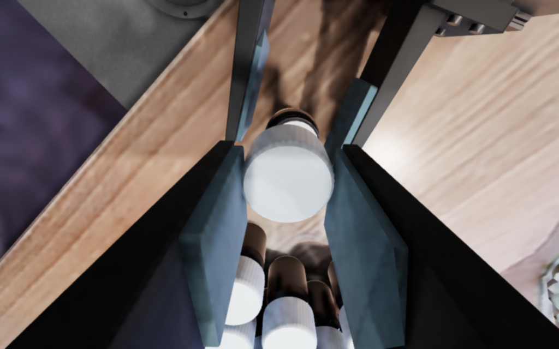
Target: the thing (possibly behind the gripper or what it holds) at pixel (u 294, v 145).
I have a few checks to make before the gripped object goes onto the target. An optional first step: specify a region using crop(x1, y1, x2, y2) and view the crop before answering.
crop(210, 70, 360, 220)
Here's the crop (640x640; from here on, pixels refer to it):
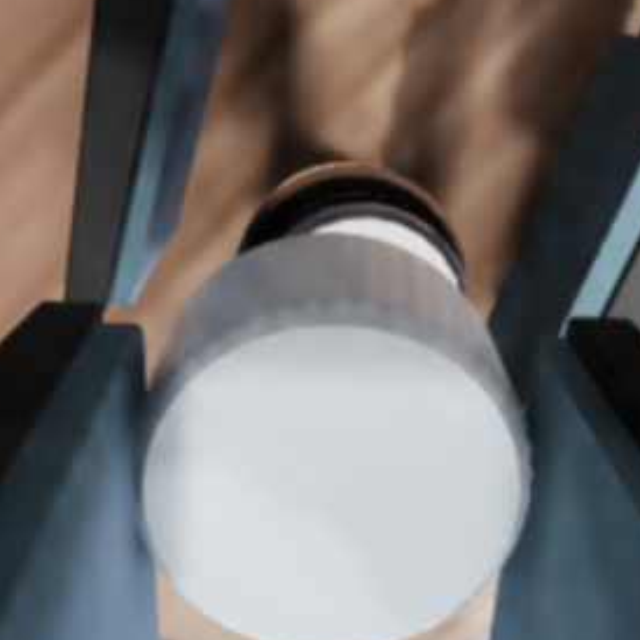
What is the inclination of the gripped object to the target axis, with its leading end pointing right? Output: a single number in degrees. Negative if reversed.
0
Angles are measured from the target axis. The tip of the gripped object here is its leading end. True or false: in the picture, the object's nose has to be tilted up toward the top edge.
False
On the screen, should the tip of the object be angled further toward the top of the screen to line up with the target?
No
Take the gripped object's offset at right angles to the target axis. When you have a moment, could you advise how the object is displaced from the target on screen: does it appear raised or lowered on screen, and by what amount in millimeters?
Lowered, 5 mm
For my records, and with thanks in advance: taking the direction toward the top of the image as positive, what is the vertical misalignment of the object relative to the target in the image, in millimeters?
-5 mm
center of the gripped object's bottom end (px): (326, 399)
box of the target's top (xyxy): [261, 218, 464, 419]
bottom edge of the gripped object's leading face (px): (324, 541)
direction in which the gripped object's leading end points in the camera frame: [0.01, -0.47, 0.88]
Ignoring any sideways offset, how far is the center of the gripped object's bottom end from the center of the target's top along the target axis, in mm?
Hard to tell from nearly end-on: roughly 0 to 10 mm. A look from the side would help.
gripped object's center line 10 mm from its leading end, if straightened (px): (330, 434)
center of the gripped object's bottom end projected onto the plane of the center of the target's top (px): (324, 382)
